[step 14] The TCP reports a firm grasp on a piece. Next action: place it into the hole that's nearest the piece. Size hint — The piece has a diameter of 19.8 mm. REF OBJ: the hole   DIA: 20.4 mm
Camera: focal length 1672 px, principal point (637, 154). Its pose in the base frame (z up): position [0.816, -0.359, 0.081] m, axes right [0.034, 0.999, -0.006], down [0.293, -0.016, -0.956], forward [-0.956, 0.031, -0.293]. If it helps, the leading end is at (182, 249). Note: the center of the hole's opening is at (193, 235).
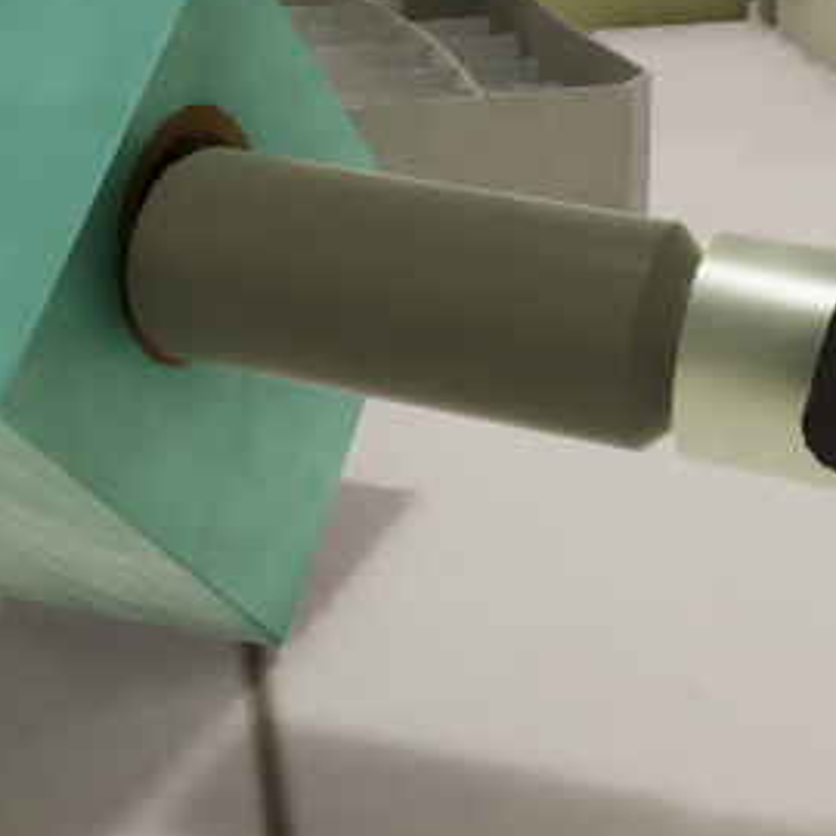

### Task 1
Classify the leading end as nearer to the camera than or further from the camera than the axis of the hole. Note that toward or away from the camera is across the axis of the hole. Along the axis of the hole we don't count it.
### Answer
Nearer

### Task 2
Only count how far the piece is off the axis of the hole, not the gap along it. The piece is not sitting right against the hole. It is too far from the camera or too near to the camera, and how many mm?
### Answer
Too near to the camera, by 5.2 mm.

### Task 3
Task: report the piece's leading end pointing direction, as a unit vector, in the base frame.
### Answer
[-0.34, -0.94, 0.06]

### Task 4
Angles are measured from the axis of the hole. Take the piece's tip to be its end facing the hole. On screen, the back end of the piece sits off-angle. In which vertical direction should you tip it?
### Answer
Up

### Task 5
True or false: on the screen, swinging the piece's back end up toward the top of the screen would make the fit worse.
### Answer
False

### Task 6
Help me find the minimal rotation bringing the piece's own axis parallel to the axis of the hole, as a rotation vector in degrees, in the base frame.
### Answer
[3, -1, 0]

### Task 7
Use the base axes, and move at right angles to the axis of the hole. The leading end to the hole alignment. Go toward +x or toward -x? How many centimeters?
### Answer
-x, 0.51 cm

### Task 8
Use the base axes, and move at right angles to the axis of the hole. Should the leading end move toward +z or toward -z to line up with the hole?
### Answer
-z

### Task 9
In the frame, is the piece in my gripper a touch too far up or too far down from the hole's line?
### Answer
down

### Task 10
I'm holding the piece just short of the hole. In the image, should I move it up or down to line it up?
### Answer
up
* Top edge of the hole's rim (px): (207, 129)
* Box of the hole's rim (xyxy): [131, 130, 248, 341]
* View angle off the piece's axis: 59°
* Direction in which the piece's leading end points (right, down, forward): [-0.95, -0.14, 0.28]
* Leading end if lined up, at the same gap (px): (213, 237)
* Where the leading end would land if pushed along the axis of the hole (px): (161, 246)
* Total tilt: 4°
